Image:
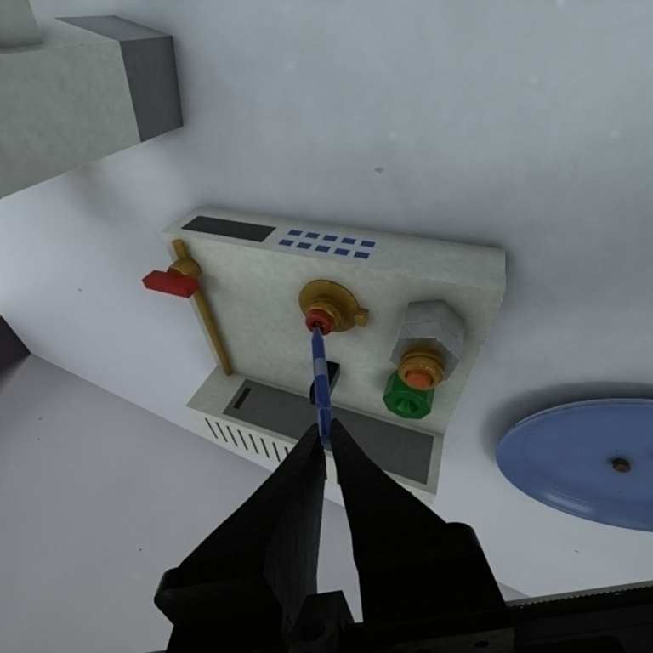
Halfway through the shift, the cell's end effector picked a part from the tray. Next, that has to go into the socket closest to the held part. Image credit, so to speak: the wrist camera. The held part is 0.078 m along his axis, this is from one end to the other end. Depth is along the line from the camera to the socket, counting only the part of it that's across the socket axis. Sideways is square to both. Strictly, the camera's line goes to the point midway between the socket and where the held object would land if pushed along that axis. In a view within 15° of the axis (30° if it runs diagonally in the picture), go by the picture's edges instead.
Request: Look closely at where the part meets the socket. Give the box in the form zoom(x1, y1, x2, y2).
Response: zoom(250, 280, 350, 380)
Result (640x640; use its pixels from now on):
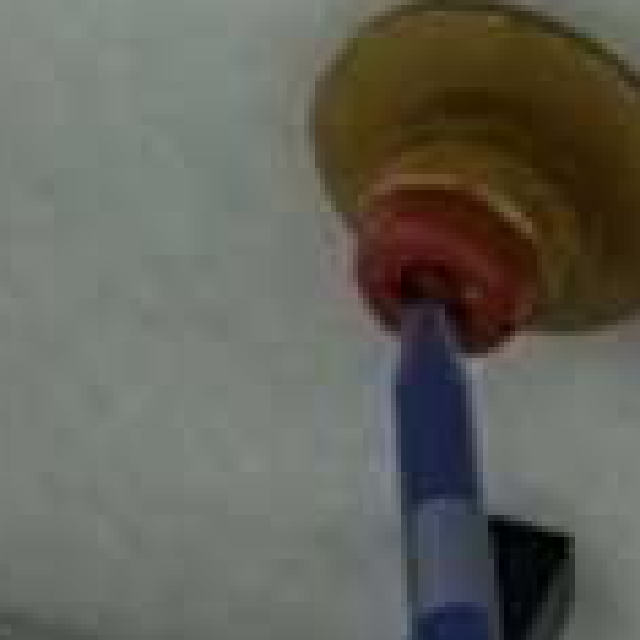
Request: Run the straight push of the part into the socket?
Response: No. Swing the part's rear end 23° left and 12° away from the camera, pivoting on its leading end. Then guide it straight in.
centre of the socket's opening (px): (429, 300)
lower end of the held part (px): (424, 311)
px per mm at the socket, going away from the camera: 6.5
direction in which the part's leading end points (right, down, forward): [-0.09, -0.67, 0.73]
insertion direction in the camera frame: [0.36, -0.66, 0.66]
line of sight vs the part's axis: 43°
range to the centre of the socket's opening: 21.0 cm
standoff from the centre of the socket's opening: 2 mm
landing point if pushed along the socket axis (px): (431, 298)
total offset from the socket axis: 0 mm
